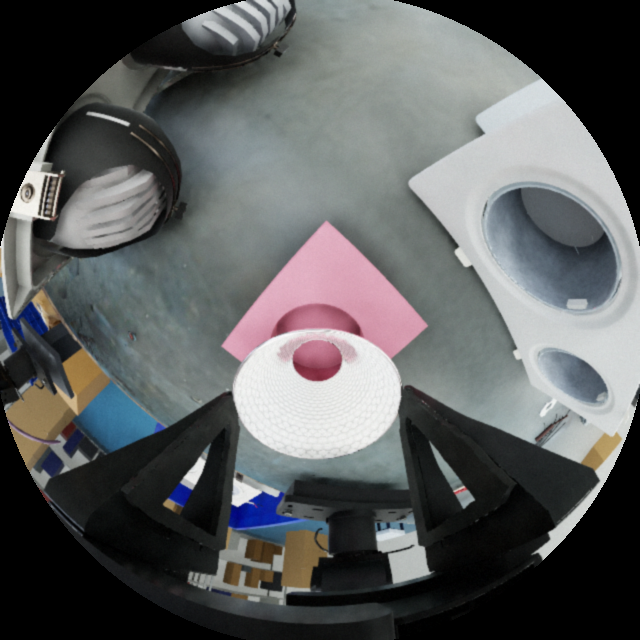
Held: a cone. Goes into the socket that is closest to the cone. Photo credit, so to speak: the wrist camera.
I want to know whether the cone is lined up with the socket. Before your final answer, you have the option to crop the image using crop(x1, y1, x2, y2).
crop(200, 220, 410, 430)
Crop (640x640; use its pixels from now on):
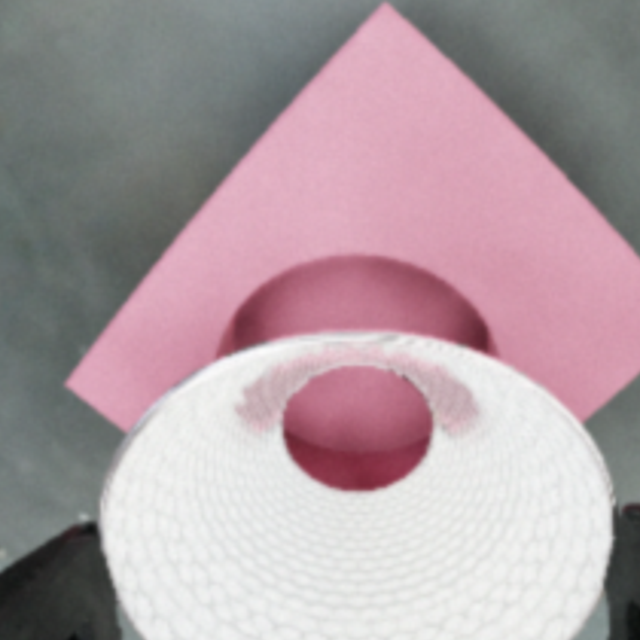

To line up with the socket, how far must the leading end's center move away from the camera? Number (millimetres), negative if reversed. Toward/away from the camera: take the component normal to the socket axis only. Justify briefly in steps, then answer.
Leading end at (357, 430), socket at (357, 392)
Gap along the axis ≈ 2.8 mm
Pushed straight in, it lands at (358, 422)
Its miss has a component of 30.0 px further from the camera
Scale that way ≈ 4.51 px/mm
Offset = 30.0 / 4.51 = 6.7 mm
Answer: -6.7

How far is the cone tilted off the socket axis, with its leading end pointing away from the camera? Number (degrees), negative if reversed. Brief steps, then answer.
If it were straight, the cone would be seen about 34° from end-on
It's seen about 30° from end-on
Its tail end leans 34 - 30 = 4° nearer to the camera, so its leading end points further from the camera
Answer: 4

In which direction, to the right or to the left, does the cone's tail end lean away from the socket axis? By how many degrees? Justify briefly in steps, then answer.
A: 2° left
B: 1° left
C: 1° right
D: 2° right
Leading end at (357, 430)
30 mm back along its center line: (358, 530)
If it were straight, that would be at (351, 539)
The difference has a component of 5.7 px to the right
At about 6.7 px/mm, that's 5.7 / 6.7 = 0.9 mm
Its tail end leans asin(0.9 / 30) = 2° that way, so its leading end points to the left
Answer: D

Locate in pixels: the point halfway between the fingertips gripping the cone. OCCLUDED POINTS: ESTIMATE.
(357, 560)

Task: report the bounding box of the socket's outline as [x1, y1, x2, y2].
[214, 254, 501, 504]

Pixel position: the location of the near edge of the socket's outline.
(365, 254)

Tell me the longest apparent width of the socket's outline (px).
288 px

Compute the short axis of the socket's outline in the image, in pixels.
248 px

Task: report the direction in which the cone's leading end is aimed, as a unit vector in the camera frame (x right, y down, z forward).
[-0.01, -0.34, 0.94]

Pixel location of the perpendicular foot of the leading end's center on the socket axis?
(356, 400)
